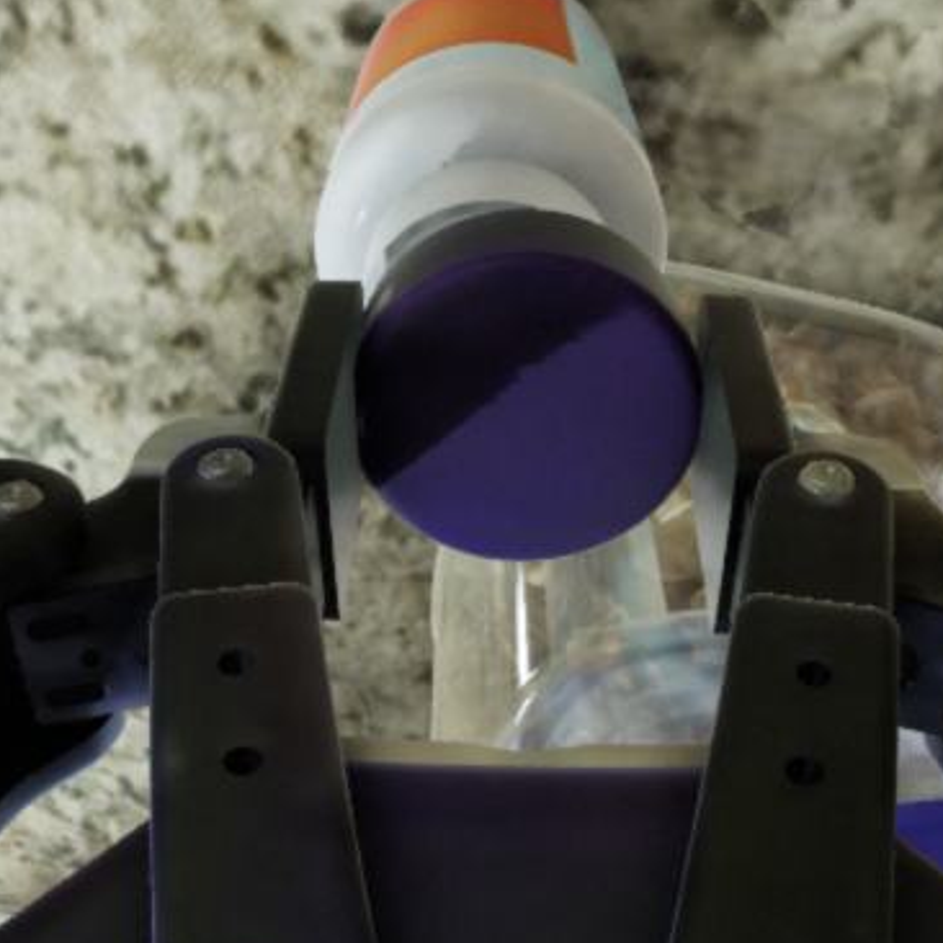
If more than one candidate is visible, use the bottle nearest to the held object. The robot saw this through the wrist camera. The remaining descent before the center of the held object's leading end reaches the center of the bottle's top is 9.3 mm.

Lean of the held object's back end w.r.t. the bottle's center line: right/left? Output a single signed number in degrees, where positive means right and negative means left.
1
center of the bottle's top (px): (492, 326)
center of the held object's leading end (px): (522, 361)
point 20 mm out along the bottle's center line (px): (492, 406)
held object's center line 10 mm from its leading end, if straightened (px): (524, 403)
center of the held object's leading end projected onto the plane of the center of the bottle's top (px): (520, 326)
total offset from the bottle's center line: 4 mm
